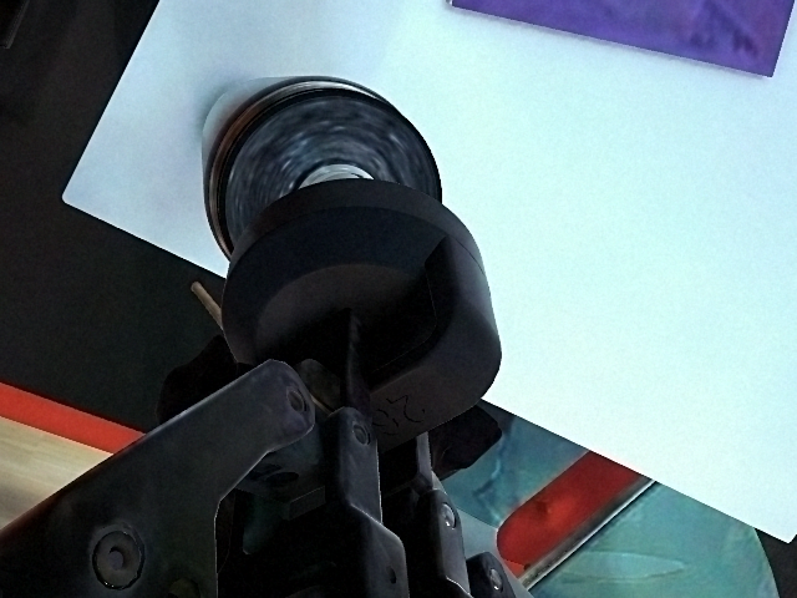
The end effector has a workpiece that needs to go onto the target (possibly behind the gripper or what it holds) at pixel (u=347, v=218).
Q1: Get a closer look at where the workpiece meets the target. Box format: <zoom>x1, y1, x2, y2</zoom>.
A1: <zoom>190, 110, 540, 460</zoom>
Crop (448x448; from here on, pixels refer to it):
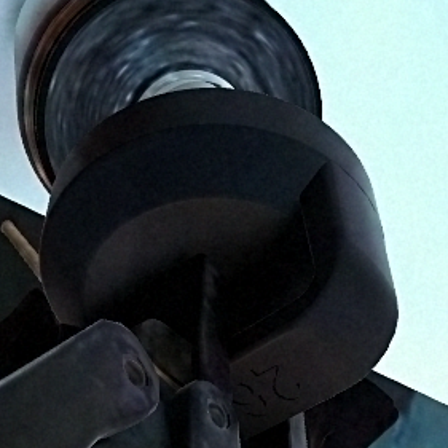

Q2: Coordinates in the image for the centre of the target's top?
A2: (200, 139)

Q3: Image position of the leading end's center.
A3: (214, 232)

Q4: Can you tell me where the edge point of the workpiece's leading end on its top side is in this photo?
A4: (211, 86)

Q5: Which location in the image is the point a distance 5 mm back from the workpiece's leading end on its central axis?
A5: (214, 246)

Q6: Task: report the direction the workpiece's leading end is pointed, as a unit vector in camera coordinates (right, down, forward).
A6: [-0.05, -0.62, 0.78]

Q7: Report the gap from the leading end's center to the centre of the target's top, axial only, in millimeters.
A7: 18 mm

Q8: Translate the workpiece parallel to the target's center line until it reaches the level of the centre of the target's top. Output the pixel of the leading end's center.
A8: (198, 211)

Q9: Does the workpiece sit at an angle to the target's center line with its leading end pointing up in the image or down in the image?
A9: Up

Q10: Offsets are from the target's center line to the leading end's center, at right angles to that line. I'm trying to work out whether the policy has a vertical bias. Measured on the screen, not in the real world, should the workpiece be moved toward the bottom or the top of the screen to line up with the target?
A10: Top

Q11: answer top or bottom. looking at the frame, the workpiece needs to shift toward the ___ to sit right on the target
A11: top

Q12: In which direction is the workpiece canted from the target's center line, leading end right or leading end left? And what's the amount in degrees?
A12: Right, 12°

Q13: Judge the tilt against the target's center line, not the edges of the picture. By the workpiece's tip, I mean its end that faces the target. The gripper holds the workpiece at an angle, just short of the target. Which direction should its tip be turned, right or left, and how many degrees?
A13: Left, 12 degrees

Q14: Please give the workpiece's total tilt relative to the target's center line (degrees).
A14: 24°
